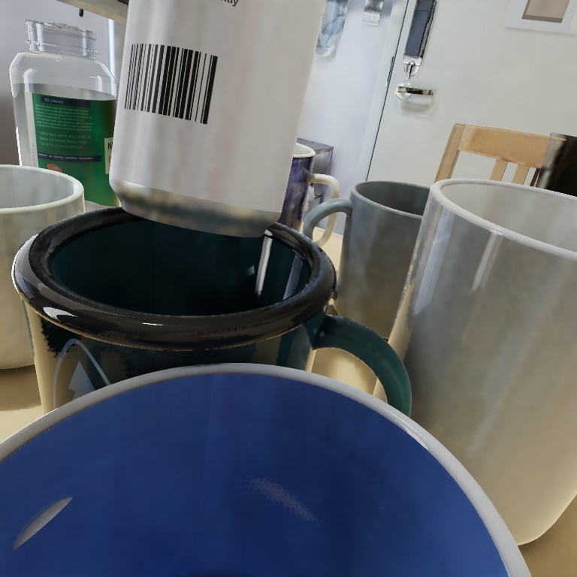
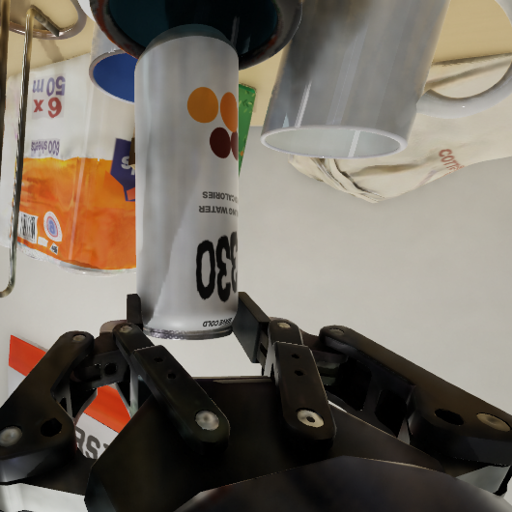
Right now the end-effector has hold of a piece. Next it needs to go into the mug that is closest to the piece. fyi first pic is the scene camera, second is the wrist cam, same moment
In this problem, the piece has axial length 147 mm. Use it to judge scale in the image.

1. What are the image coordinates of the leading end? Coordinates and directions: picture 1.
(194, 221)
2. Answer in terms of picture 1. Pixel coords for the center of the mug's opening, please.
(188, 248)
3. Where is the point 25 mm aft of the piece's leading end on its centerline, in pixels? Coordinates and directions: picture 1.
(208, 143)
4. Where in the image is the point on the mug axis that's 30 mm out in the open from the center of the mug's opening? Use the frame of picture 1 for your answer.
(192, 159)
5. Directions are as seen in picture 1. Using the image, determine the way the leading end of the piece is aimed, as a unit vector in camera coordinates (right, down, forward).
[-0.21, 0.95, 0.21]
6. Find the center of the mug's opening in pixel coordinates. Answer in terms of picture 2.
(188, 29)
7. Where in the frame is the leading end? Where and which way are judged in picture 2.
(184, 56)
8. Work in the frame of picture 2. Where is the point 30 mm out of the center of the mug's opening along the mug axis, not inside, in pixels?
(177, 92)
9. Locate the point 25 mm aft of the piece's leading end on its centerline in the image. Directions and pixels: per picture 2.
(185, 104)
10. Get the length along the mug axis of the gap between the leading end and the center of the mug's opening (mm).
11.0 mm
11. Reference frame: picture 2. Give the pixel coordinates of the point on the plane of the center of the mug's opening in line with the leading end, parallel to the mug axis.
(188, 33)
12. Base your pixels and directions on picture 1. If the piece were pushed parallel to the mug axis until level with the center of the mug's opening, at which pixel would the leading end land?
(193, 252)
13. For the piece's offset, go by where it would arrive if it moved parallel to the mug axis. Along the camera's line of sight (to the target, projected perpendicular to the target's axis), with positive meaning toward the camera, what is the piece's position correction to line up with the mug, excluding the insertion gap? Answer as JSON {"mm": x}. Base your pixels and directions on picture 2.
{"mm": 3.7}
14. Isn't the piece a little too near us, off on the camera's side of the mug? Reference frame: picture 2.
No
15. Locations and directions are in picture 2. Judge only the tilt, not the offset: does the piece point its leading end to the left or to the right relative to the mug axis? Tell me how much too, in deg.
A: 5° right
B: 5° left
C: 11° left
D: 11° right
C
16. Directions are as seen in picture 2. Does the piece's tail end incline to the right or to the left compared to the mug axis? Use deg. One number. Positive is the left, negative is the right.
-11
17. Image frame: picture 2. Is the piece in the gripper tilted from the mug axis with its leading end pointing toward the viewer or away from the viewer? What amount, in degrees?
away, 11°
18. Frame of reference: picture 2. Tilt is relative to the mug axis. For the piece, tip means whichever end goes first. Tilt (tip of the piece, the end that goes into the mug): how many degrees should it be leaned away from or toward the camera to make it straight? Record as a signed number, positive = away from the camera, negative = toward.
-11°
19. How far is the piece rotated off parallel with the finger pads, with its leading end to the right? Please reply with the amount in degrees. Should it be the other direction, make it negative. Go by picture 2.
-1
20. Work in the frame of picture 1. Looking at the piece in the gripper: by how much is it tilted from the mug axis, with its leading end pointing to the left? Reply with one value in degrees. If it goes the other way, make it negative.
+6
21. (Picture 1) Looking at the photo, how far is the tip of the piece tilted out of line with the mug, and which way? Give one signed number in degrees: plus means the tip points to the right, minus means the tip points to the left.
-6°
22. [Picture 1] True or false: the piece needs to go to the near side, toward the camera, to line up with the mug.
False
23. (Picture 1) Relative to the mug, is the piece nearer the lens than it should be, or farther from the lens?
Nearer
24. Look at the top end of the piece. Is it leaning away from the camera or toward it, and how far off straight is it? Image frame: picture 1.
Away from the camera, 14 degrees
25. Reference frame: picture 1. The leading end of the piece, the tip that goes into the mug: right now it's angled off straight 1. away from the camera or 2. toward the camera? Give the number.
2
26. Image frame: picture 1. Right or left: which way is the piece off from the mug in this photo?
It's off to the right.
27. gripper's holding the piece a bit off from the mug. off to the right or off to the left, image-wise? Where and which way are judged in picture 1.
to the right
